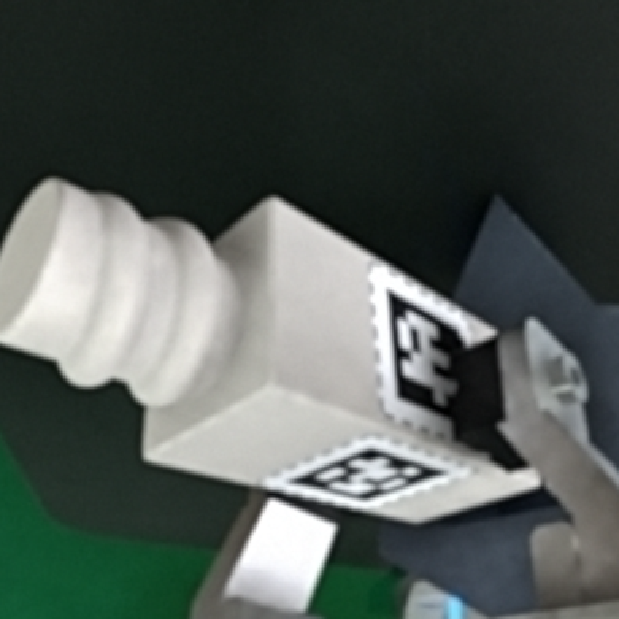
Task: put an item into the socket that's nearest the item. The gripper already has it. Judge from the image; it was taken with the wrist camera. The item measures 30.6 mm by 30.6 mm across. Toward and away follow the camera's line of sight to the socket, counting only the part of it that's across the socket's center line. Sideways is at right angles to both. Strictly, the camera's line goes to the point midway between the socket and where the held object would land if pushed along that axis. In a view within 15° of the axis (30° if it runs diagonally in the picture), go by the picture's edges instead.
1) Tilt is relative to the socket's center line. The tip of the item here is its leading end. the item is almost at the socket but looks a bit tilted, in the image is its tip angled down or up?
its tip is angled up.

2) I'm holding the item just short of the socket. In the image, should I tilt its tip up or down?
Down

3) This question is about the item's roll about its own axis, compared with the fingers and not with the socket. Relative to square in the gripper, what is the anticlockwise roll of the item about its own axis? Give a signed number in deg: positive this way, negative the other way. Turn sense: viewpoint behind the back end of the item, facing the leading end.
0

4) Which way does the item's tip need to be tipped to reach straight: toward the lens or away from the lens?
Toward the lens, by 4°.

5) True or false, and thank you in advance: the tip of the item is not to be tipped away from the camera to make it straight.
True

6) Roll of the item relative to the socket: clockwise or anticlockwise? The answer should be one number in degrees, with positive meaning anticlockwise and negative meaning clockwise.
3

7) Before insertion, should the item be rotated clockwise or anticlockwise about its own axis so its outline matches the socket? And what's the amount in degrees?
Clockwise, 3°

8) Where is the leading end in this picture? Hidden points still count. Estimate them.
[465, 434]

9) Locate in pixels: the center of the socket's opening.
[503, 440]

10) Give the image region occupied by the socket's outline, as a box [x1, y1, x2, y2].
[438, 349, 585, 529]

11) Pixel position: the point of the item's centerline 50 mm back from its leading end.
[273, 358]

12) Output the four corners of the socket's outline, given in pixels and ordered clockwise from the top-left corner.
[440, 394], [571, 349], [585, 500], [438, 529]

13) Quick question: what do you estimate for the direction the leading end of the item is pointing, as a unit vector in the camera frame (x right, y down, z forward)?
[0.69, 0.26, 0.67]

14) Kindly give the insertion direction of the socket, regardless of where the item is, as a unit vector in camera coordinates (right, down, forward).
[0.66, 0.39, 0.64]

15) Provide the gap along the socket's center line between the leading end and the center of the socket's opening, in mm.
12.0 mm

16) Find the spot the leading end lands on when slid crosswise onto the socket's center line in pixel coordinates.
[472, 419]

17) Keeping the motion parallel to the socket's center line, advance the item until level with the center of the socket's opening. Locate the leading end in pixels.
[496, 454]

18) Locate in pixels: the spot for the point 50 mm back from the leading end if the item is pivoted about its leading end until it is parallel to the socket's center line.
[283, 317]
